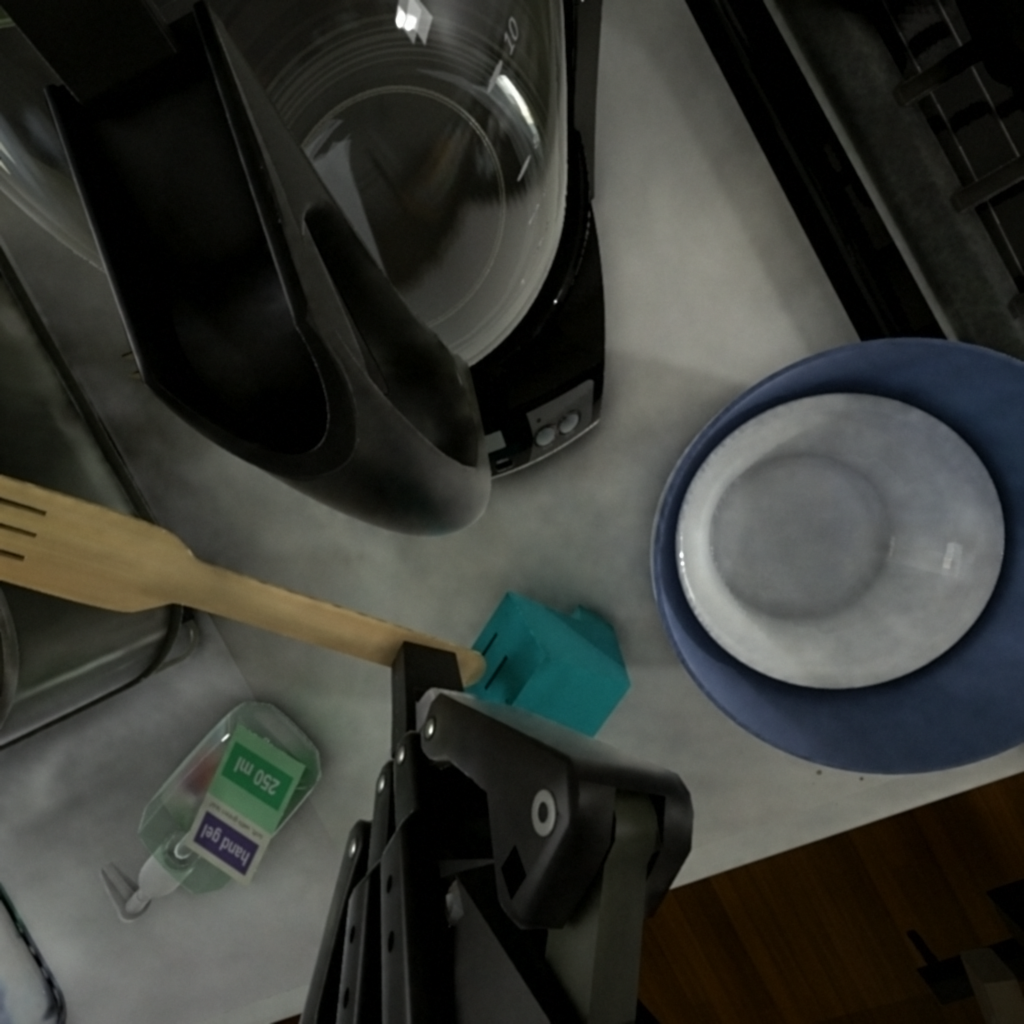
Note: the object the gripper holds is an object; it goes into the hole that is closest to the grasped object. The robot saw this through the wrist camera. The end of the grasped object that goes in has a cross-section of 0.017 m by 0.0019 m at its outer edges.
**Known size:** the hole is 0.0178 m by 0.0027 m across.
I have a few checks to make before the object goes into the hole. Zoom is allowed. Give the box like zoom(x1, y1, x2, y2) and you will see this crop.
zoom(350, 540, 550, 740)
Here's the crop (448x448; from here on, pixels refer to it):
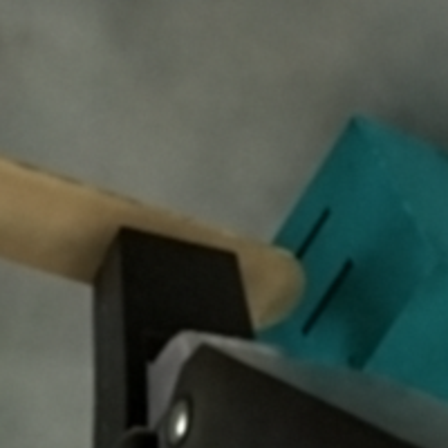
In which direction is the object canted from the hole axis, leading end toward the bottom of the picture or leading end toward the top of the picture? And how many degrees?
down, 1 deg
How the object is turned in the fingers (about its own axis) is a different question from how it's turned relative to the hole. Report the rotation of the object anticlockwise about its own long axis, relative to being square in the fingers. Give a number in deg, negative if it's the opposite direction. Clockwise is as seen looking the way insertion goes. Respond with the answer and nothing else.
9
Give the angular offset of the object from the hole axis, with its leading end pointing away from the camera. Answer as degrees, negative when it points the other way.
1
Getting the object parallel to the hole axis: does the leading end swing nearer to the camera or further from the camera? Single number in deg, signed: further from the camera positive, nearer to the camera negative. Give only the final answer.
-1
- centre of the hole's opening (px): (327, 297)
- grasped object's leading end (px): (297, 301)
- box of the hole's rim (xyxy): [301, 255, 353, 339]
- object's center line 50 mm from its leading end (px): (44, 223)
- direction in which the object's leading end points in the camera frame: [0.78, 0.43, 0.45]
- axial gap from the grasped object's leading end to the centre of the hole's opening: 0.0060 m
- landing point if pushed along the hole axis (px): (323, 308)
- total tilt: 1 deg
